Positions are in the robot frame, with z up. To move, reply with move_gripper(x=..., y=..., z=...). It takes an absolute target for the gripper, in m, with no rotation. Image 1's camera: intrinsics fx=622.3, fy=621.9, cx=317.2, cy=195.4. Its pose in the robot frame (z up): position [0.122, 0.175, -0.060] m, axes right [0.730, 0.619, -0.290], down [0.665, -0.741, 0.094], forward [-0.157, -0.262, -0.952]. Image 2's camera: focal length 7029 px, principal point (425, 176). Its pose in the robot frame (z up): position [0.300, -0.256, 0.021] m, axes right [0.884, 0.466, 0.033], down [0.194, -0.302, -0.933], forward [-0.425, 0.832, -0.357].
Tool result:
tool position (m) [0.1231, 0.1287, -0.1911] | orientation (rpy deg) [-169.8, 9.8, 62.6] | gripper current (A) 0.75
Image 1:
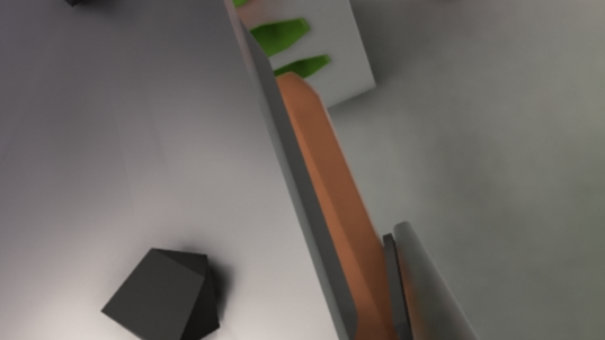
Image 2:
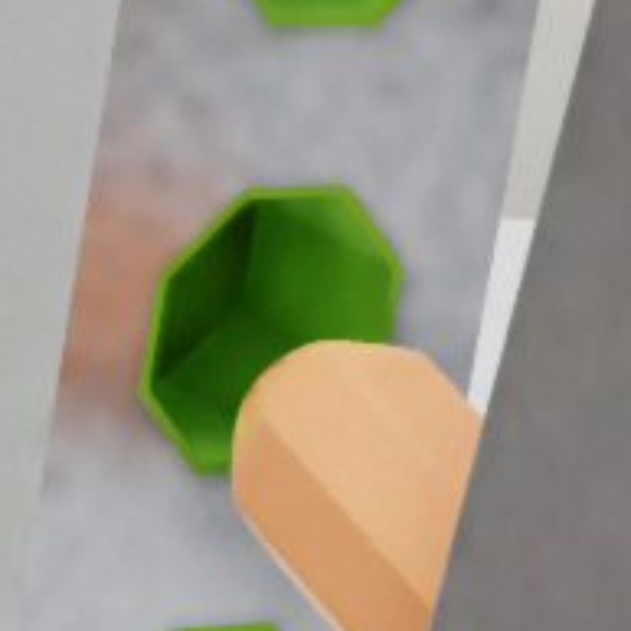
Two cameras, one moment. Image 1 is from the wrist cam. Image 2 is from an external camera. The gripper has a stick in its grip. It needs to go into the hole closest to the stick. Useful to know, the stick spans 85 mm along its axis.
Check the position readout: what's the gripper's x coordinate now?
0.1231 m
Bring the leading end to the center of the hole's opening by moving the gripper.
move_gripper(x=0.1183, y=0.1328, z=-0.1878)
